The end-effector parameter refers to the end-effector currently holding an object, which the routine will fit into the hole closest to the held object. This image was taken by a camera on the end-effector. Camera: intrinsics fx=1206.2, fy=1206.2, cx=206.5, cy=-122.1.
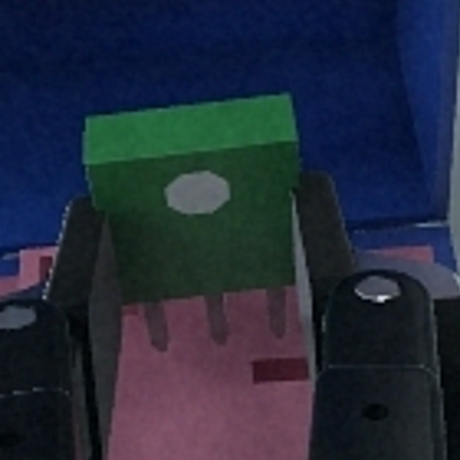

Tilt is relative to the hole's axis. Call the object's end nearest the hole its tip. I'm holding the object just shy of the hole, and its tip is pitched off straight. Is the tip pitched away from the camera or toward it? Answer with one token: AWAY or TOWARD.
TOWARD
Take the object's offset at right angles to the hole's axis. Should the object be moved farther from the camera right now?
No
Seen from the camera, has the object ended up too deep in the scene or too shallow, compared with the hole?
Too deep
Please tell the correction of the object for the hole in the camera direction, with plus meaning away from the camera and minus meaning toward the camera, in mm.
-2.3 mm
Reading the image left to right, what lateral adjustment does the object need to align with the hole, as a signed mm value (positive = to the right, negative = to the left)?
+17.1 mm
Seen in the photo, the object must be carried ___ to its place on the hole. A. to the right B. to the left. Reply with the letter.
A
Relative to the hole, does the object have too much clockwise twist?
No.
